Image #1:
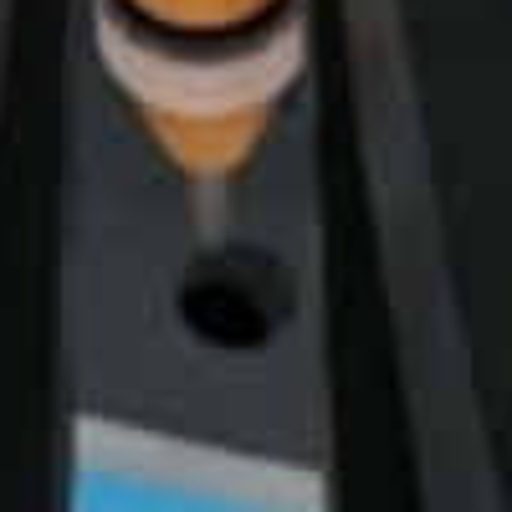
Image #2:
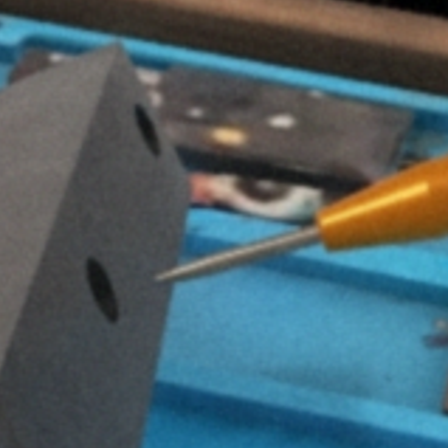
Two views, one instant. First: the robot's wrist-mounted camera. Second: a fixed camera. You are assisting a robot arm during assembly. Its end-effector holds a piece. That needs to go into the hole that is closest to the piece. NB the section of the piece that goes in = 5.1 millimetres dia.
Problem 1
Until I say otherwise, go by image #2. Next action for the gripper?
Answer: Tilt the piece's back end 5.4° toward the top of the picture and 10.1° toward the viewer, pivoting on its leading end. Move the piece 1 mm toward the top of the picture and 3 mm toward the viewer. Then guide it straight in.
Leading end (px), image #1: [212, 241]
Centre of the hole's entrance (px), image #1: [237, 294]
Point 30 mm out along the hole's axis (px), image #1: [288, 220]
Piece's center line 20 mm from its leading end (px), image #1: [207, 126]
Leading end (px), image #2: [155, 281]
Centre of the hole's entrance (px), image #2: [102, 290]
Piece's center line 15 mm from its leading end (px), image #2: [292, 241]
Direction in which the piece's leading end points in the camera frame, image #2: [-0.96, 0.28, -0.04]
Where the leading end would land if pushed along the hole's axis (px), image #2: [114, 297]
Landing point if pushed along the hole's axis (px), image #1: [206, 252]
